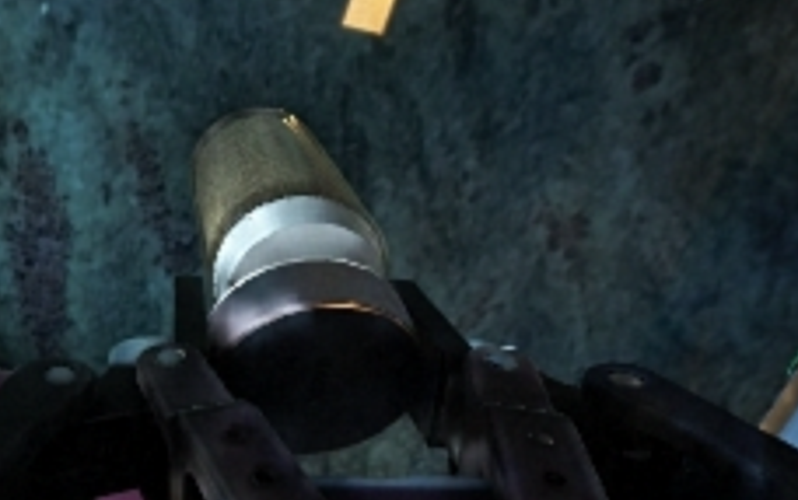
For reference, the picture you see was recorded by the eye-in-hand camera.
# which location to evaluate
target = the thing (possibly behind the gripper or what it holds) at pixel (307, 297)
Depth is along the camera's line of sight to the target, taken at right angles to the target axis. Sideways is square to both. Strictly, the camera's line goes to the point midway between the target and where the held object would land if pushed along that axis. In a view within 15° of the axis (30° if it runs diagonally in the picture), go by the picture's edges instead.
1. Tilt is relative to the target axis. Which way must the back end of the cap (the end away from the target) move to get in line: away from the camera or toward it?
Toward it

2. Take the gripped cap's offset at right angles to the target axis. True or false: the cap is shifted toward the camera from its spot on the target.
False

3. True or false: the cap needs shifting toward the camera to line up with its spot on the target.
True

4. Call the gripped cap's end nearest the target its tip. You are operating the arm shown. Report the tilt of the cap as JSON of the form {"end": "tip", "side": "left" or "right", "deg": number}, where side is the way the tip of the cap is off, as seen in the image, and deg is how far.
{"end": "tip", "side": "right", "deg": 2.9}

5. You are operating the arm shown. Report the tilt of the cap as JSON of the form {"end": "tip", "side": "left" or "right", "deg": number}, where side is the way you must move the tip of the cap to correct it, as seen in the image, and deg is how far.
{"end": "tip", "side": "left", "deg": 2.9}

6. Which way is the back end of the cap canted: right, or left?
It's canted left.

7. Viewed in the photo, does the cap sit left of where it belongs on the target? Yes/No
Yes

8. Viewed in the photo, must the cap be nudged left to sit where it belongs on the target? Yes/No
No

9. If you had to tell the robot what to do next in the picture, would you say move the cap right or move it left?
I'd say move it right.
